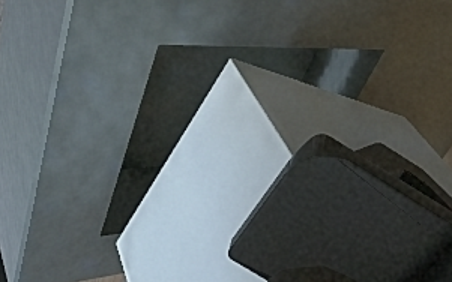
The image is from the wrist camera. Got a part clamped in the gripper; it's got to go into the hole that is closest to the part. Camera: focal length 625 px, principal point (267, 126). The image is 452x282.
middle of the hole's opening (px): (241, 143)
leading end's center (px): (266, 177)
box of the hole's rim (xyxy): [99, 44, 384, 236]
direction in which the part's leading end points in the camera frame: [-0.38, -0.62, 0.69]
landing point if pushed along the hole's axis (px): (250, 151)
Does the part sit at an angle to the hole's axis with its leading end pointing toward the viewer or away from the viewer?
away
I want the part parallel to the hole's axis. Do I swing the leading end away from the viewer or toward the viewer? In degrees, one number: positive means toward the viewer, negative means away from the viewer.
7
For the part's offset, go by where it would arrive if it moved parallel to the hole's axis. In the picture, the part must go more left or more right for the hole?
More left
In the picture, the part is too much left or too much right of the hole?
Too much right
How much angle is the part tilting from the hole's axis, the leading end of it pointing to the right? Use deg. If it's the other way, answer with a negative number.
1
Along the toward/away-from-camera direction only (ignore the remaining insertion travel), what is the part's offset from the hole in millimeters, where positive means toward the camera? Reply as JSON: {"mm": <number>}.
{"mm": -5.7}
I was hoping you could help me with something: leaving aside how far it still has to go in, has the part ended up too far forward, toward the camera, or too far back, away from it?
back
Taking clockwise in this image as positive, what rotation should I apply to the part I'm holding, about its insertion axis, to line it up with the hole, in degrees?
-14°
